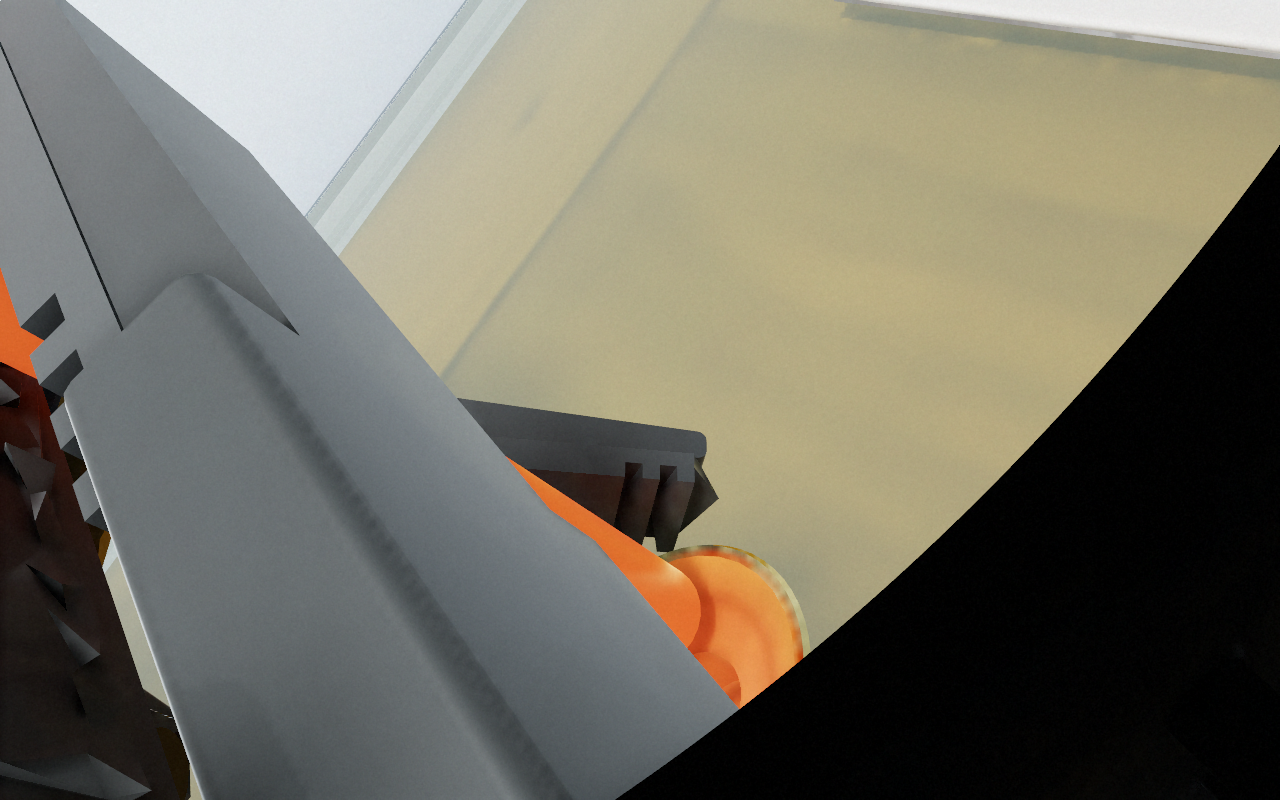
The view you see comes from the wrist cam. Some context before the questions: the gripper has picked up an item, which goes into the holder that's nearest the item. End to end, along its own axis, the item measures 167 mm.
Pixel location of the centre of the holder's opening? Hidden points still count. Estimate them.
[668, 690]
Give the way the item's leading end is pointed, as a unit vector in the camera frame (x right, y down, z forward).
[0.43, 0.38, 0.82]
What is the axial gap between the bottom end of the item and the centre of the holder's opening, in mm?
1.9 mm
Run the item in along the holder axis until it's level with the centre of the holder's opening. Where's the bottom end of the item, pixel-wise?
[666, 623]
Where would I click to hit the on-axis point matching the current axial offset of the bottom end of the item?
[657, 684]
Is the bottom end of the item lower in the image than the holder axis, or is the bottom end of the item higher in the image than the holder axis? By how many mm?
higher, 6.2 mm
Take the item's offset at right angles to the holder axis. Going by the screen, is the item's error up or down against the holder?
The error is up on the screen.
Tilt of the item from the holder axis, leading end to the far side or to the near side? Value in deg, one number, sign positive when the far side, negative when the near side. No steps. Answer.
16
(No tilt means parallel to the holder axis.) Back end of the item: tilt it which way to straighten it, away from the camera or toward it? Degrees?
Away from the camera, 16°
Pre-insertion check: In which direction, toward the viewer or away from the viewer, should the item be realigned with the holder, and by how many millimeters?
Toward the viewer, 5.1 mm
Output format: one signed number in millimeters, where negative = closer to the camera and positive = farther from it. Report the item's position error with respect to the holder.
5.1
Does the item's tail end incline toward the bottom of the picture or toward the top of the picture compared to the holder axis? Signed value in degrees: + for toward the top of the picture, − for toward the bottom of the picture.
-1
